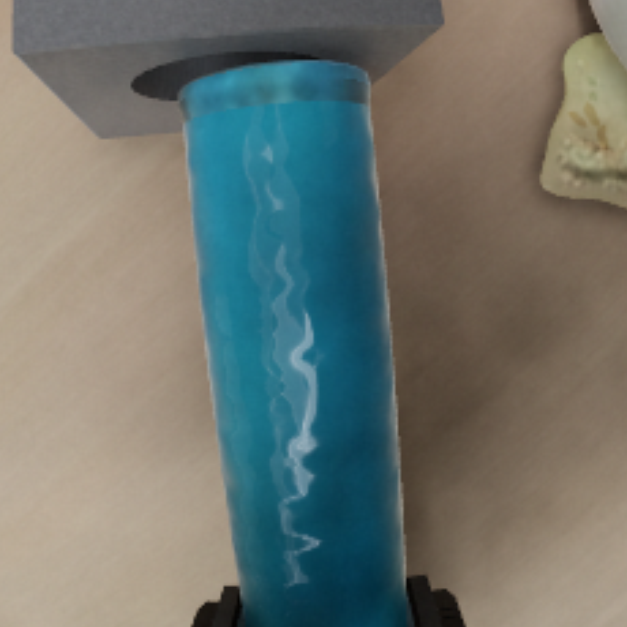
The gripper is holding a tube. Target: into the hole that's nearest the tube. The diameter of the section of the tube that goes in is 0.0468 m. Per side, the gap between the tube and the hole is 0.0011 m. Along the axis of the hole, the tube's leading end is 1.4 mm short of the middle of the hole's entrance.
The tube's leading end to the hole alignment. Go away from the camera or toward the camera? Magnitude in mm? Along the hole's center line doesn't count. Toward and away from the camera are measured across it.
Hard to tell from this view: somewhere between 6 mm toward and 7 mm away. I'd look again from closer, or from another side.
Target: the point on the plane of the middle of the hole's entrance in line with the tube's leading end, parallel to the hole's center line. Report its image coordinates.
(272, 75)
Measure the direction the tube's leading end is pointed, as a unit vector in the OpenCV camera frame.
[-0.10, -1.00, 0.02]
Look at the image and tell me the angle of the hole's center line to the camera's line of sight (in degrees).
76.5°
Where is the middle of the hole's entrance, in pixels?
(230, 79)
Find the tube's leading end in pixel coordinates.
(273, 80)
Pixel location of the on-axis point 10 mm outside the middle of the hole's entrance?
(234, 119)
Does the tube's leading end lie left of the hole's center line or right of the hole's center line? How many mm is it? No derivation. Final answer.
right, 10 mm
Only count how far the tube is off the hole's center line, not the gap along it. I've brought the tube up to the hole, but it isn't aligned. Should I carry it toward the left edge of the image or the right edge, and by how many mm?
The left edge, 10 mm
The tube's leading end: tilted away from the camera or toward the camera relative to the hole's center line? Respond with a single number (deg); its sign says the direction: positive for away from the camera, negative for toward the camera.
-1.7
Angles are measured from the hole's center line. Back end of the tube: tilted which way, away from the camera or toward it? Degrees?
Away from the camera, 1.7°
